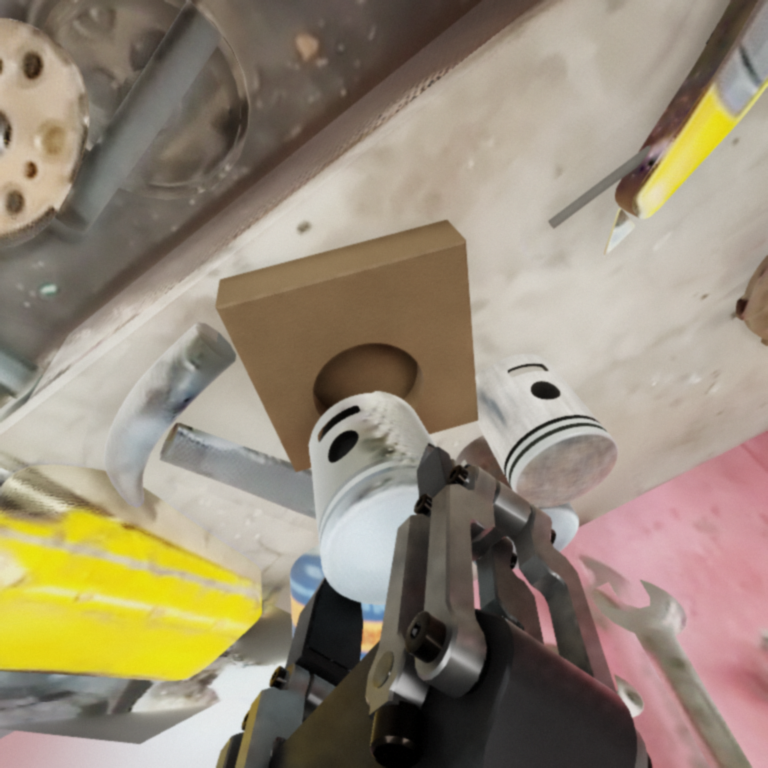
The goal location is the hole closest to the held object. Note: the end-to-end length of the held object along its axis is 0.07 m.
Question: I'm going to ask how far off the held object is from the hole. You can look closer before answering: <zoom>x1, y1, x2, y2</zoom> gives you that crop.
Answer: <zoom>160, 260, 470, 570</zoom>
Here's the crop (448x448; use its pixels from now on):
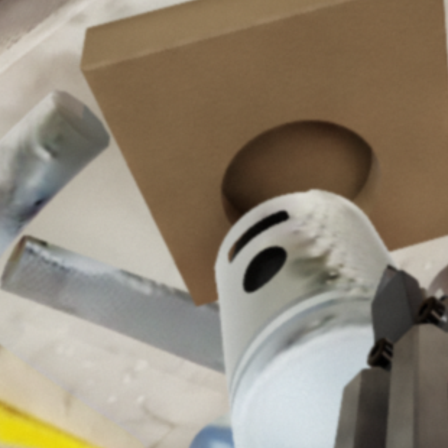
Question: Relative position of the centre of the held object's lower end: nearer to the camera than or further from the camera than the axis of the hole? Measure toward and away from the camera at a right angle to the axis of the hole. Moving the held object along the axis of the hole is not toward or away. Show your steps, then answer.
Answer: Leading end at (299,264), hole at (303,190)
Gap along the axis ≈ 22.1 mm
Pushed straight in, it lands at (289,220)
Its miss has a component of 25.4 px further from the camera
Scale that way ≈ 2.12 px/mm
Offset = 25.4 / 2.12 = 12.0 mm
Answer: Further
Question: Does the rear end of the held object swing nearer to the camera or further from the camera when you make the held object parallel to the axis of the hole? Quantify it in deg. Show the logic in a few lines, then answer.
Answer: If it were straight, the held object would be seen about 46° from end-on
It's seen about 35° from end-on
Its rear end leans 46 - 35 = 11° nearer to the camera, so its leading end points further from the camera
Answer: Further, 11°
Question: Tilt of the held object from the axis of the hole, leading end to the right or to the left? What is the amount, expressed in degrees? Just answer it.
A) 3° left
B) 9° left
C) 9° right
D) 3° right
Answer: A
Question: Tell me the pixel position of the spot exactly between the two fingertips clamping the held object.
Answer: (332,345)
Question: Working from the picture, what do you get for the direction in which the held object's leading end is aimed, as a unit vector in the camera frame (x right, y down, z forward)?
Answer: [-0.21, -0.44, 0.87]
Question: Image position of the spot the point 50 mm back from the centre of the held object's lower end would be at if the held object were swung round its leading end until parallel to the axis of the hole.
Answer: (331,392)
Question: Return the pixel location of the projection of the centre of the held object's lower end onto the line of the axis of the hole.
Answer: (315,233)
